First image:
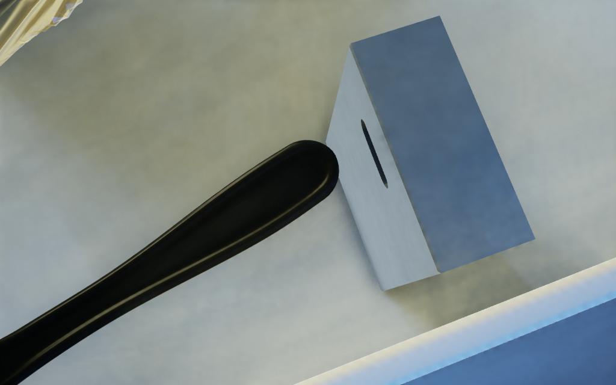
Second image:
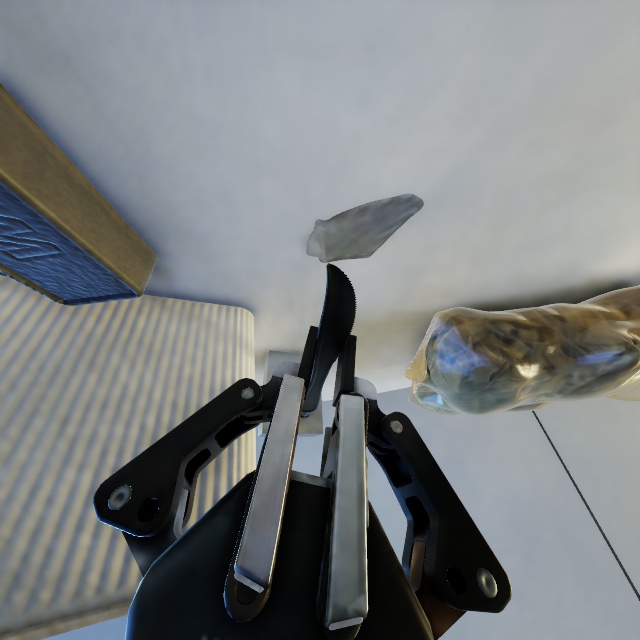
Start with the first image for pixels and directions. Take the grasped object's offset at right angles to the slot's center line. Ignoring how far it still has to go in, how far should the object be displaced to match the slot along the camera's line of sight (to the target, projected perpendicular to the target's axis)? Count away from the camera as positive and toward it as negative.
-3 mm
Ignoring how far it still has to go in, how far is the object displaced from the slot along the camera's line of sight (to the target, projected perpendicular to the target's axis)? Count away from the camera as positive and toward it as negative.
+3 mm
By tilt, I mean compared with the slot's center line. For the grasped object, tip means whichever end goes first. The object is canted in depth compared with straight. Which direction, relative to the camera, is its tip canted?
Toward the camera
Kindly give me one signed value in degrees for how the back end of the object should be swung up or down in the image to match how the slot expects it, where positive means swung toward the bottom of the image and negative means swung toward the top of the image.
-15°
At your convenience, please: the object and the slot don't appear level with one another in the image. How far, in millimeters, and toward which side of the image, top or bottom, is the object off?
Toward the top, 4 mm
